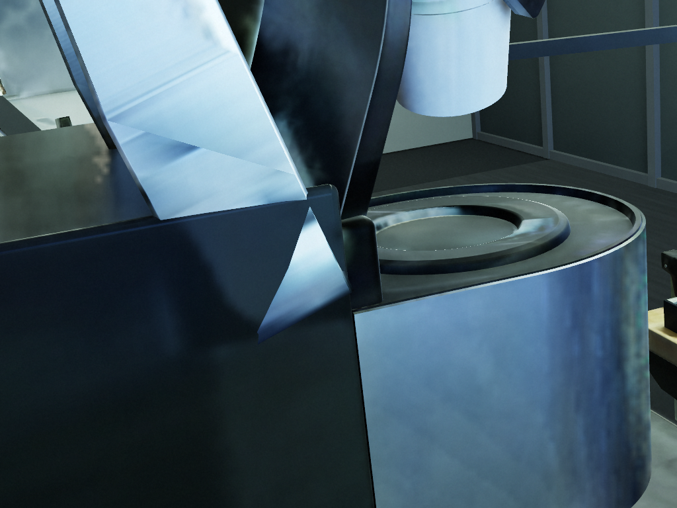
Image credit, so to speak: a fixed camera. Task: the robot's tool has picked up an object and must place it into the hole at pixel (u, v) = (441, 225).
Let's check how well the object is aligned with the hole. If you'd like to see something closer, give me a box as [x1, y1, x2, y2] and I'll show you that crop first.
[270, 0, 660, 390]
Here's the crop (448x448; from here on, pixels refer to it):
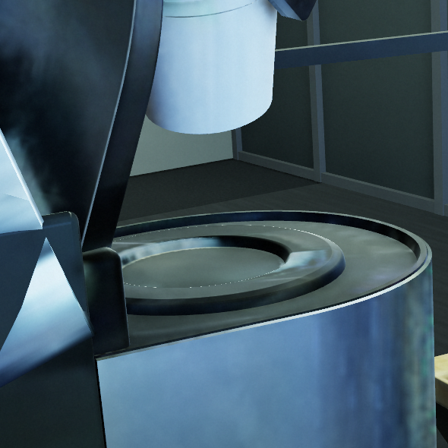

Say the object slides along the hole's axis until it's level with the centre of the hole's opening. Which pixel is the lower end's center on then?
[218, 250]

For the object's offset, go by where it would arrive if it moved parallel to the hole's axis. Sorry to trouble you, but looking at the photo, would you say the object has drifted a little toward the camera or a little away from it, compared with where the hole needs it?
away

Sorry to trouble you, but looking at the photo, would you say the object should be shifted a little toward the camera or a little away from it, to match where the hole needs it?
toward

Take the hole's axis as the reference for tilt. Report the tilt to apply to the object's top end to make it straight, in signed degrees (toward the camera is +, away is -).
-21°

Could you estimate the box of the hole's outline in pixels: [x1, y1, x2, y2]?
[105, 234, 290, 286]

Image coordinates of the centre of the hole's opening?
[196, 258]

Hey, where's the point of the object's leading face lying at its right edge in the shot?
[272, 97]

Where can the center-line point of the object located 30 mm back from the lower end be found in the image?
[200, 6]

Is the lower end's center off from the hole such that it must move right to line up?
no

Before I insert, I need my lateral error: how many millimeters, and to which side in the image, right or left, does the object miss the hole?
6.7 mm, right

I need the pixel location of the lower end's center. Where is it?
[207, 103]

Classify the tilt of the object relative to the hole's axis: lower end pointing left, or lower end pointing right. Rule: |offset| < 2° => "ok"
ok

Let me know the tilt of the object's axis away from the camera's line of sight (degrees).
61°

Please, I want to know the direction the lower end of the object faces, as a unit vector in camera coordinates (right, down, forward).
[0.14, 0.78, 0.61]

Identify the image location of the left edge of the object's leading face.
[144, 110]
